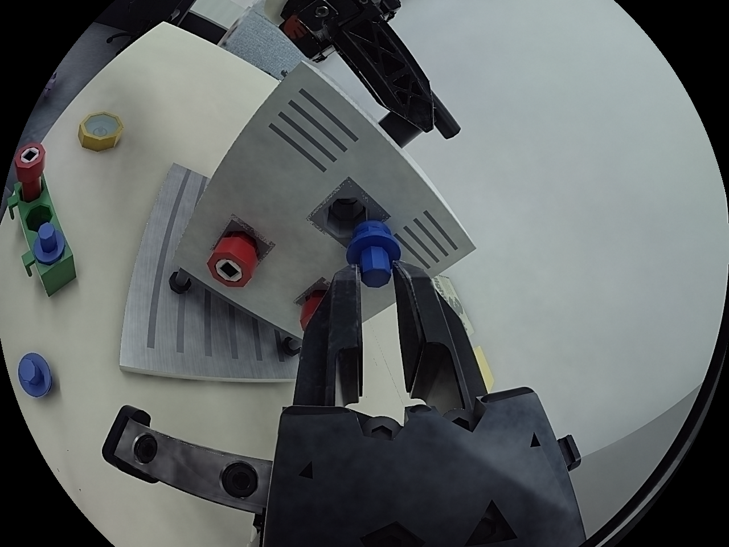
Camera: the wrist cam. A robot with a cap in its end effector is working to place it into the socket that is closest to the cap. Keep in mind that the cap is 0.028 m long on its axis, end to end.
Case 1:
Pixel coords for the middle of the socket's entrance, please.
(346, 217)
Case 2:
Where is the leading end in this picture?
(371, 233)
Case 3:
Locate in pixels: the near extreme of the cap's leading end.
(371, 218)
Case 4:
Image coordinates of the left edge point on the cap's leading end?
(352, 234)
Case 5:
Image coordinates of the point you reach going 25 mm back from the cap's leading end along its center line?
(375, 273)
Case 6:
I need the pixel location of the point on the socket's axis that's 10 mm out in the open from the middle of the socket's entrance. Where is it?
(346, 229)
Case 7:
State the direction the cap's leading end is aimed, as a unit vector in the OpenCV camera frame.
[-0.05, -0.72, 0.69]
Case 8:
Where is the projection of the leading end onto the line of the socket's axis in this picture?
(346, 220)
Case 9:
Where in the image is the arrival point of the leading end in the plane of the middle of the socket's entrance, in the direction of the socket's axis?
(371, 231)
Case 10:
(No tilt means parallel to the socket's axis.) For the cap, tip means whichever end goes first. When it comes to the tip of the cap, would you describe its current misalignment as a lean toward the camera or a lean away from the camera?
Toward
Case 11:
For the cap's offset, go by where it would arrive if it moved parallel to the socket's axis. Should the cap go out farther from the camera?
No
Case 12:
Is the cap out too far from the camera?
Yes
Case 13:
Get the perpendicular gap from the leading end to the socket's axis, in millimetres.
13.6 mm
